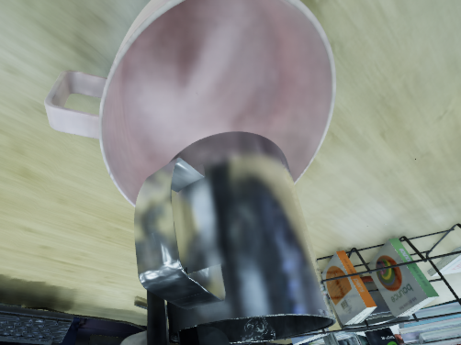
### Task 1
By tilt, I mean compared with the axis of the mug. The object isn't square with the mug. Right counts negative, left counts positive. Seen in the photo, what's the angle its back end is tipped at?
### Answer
2°
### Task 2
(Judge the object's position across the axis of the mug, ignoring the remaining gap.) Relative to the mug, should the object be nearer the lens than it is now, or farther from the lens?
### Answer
Nearer
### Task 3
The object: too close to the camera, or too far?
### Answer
Too far
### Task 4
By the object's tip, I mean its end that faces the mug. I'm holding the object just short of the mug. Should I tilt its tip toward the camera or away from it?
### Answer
Away from the camera.
